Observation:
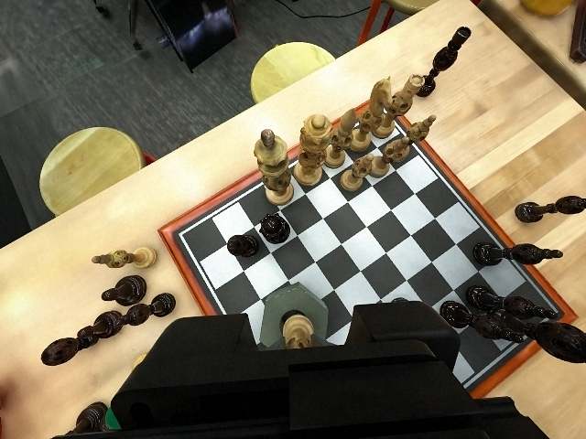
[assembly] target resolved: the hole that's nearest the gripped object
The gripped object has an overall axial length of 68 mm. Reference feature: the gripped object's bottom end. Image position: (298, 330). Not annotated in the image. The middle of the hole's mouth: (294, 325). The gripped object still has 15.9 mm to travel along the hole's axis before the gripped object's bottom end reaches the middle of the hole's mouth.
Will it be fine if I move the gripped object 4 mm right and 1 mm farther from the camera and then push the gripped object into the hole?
Not yet. That move goes the wrong way. Move the gripped object 4 mm left and 1 mm farther from the camera. Then guide it straight in.
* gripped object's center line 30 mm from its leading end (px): (298, 346)
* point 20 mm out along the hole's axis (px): (294, 334)
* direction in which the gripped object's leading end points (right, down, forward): [0.02, 0.18, 0.98]
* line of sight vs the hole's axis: 20 degrees
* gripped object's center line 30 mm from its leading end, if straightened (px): (299, 346)
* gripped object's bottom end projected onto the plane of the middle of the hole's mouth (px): (298, 323)
